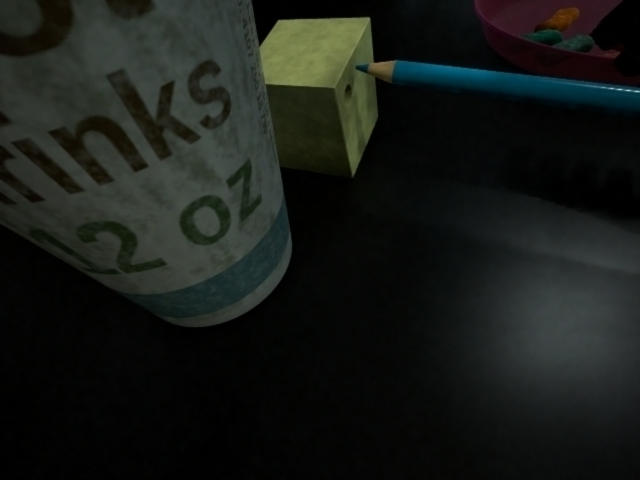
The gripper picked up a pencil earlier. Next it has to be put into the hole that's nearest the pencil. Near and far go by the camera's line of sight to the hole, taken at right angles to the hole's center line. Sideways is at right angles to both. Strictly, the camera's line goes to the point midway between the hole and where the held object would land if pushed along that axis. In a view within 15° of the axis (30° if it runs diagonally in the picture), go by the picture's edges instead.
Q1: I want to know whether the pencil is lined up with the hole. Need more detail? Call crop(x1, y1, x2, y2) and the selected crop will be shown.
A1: crop(300, 10, 420, 130)
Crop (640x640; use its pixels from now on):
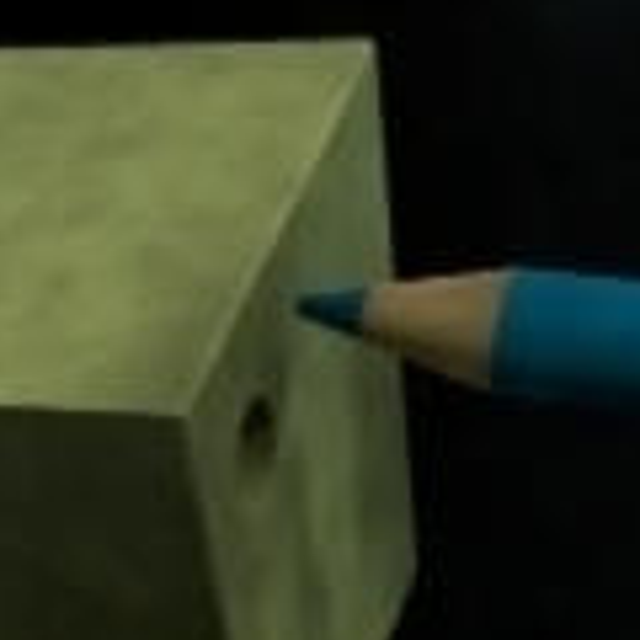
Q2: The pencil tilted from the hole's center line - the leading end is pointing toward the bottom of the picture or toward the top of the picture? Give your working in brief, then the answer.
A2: Leading end at (295, 305)
20 mm back along its center line: (593, 343)
If it were straight, that would be at (600, 314)
The difference has a component of 29.6 px toward the bottom of the picture
At about 18.35 px/mm, that's 29.6 / 18.35 = 1.6 mm
Its back end leans asin(1.6 / 20) = 5° that way, so its leading end points toward the top of the picture
Answer: Up
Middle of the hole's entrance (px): (256, 454)
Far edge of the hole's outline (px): (274, 453)
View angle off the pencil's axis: 69 degrees
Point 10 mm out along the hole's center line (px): (394, 463)
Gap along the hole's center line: 2.5 mm
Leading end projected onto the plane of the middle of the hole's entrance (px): (259, 304)
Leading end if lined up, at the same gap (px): (290, 456)
